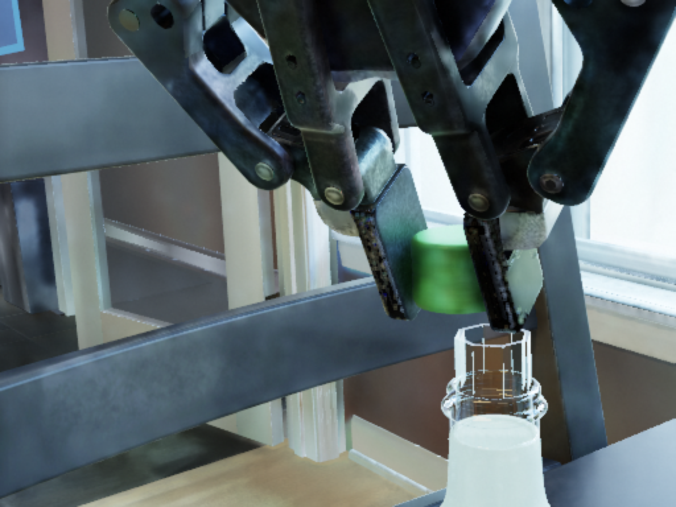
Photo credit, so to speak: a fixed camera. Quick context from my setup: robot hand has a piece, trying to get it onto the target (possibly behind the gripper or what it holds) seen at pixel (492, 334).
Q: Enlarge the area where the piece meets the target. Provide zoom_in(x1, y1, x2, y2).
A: zoom_in(340, 150, 600, 410)
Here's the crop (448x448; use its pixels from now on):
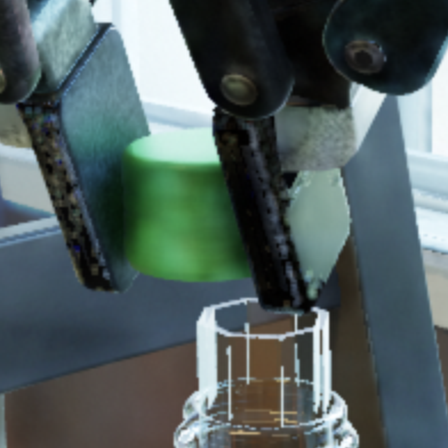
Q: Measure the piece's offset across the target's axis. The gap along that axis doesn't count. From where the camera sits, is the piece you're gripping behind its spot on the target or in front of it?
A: In front
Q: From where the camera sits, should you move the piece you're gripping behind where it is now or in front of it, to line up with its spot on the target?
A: Behind
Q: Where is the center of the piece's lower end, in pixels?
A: (209, 257)
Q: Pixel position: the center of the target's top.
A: (262, 317)
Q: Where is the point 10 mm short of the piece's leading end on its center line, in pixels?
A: (206, 194)
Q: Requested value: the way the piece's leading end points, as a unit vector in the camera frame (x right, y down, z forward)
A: [0.06, 0.97, 0.23]
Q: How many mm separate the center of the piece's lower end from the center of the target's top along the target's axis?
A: 10 mm
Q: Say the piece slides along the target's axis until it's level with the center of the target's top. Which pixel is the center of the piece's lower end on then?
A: (210, 321)
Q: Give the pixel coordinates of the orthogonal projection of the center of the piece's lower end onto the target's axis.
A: (261, 253)
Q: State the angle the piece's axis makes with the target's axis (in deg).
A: 1
